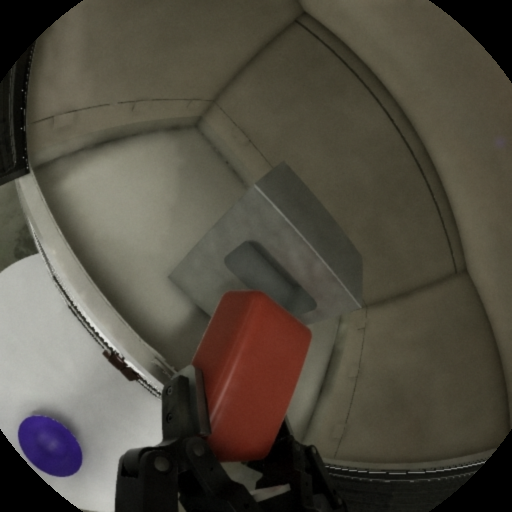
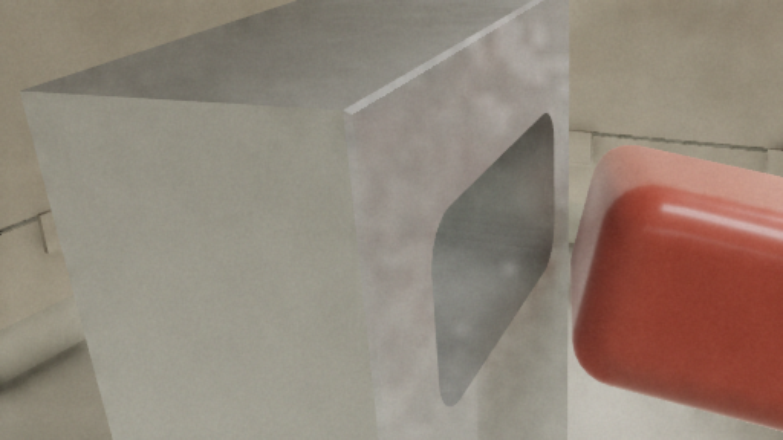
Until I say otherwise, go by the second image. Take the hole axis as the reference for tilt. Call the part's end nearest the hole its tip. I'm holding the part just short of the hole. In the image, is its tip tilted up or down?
Up
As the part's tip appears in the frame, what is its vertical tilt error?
Tip tilted up
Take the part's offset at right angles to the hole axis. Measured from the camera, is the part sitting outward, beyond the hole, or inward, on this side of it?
Outward
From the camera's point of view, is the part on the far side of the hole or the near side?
The far side
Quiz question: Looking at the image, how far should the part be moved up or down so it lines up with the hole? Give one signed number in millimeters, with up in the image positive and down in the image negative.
-3 mm
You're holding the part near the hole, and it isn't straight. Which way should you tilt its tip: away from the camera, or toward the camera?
away
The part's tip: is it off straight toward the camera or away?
Toward, by 17°.
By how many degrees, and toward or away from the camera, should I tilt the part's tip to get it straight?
17 degrees, away from the camera.
